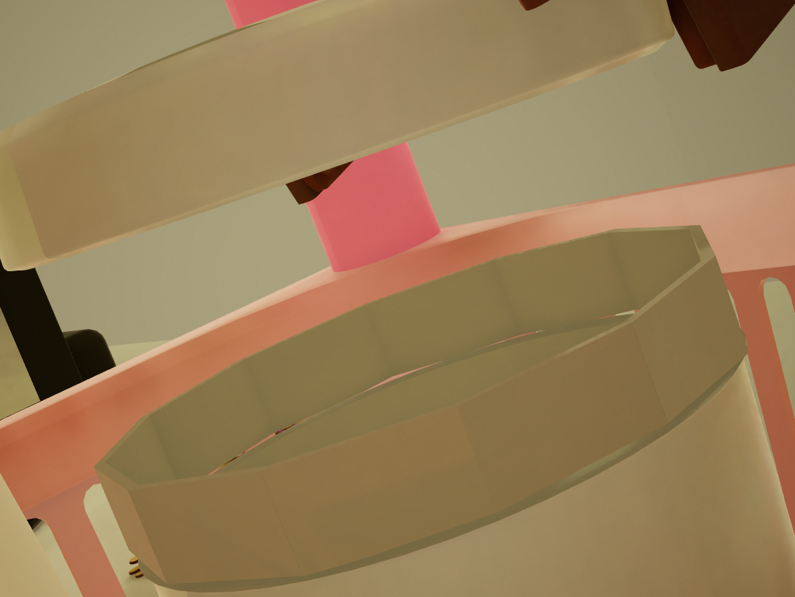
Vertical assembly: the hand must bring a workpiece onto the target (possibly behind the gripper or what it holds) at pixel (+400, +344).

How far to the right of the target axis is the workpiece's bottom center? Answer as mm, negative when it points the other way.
1.1

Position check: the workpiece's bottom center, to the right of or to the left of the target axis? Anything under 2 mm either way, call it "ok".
ok

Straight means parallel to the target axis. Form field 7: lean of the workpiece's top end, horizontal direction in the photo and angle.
Right, 2°

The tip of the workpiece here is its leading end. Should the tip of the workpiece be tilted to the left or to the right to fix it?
The tip should be tilted to the right.

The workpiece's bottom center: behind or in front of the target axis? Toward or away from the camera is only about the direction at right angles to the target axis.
Behind

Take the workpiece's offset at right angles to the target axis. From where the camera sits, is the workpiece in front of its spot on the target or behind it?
behind

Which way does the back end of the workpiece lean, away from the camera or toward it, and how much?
Away from the camera, 3 degrees.
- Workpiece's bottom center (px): (340, 161)
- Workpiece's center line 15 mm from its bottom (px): (301, 48)
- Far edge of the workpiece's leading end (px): (337, 157)
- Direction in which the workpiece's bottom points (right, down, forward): [0.33, 0.94, 0.12]
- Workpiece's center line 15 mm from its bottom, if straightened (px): (297, 49)
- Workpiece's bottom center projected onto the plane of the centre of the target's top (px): (404, 330)
